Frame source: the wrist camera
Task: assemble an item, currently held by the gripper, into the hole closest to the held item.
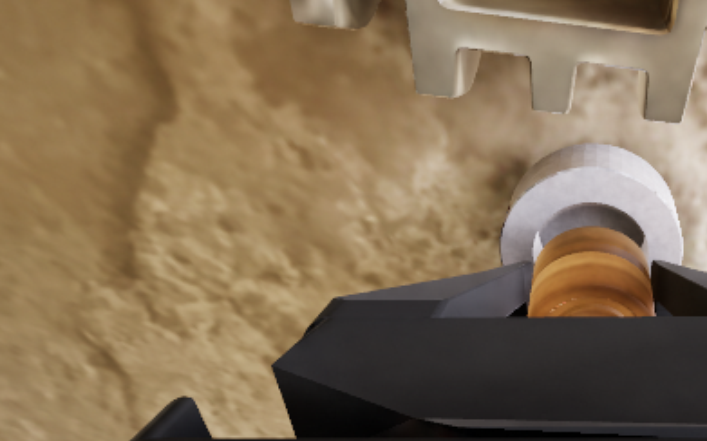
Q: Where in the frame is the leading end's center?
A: (591, 271)

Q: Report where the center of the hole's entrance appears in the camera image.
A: (590, 255)

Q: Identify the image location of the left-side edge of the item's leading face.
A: (534, 270)

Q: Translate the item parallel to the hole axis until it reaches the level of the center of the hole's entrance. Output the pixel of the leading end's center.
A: (591, 261)

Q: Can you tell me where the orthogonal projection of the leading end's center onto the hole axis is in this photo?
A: (590, 265)

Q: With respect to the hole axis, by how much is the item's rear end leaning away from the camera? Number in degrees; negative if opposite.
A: 7

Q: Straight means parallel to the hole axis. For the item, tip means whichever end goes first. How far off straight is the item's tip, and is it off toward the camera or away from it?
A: 7°, toward the camera

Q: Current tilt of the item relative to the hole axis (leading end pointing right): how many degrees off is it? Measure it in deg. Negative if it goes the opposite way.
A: -1

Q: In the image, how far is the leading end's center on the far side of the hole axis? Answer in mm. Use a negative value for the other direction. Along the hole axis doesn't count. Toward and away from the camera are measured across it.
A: 2

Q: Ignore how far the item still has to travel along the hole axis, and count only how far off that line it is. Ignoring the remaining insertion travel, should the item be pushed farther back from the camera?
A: No.
